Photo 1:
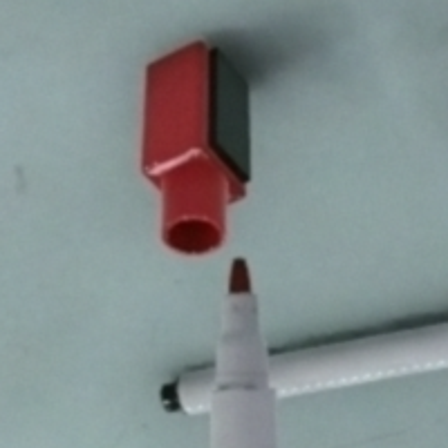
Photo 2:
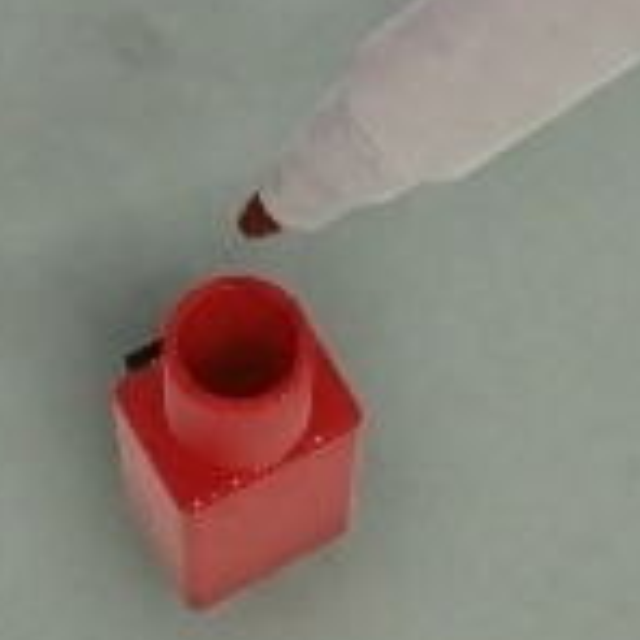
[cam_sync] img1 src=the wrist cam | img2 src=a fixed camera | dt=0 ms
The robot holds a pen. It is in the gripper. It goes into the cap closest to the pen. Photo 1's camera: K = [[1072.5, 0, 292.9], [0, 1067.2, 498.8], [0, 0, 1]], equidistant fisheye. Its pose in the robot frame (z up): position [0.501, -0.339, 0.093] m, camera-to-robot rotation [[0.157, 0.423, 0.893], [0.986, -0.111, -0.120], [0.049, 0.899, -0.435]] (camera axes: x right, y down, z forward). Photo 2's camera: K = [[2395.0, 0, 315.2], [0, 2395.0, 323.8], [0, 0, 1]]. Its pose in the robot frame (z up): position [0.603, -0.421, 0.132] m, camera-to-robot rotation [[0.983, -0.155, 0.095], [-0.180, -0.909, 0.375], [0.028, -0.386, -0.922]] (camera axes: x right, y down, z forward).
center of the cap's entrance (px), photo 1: (193, 236)
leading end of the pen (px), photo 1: (239, 257)
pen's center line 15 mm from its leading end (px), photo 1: (242, 366)
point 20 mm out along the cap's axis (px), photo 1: (193, 355)
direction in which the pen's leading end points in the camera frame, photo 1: [-0.03, -1.00, -0.08]
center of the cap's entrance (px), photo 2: (237, 343)
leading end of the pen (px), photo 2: (248, 226)
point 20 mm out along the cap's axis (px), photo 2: (237, 201)
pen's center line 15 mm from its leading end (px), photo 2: (384, 129)
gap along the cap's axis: 3.6 mm
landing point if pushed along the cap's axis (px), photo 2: (248, 251)
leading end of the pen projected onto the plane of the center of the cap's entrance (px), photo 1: (238, 237)
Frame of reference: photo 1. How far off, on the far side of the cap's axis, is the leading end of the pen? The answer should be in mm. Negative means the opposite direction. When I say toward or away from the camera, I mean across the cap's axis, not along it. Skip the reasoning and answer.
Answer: 0.4
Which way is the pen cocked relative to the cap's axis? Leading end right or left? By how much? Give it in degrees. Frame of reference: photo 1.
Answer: left, 1 degree
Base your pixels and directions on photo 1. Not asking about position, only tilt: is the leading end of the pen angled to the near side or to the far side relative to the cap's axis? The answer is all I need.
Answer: near side
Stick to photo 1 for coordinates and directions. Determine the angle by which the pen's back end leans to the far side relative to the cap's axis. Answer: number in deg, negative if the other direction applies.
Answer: 30
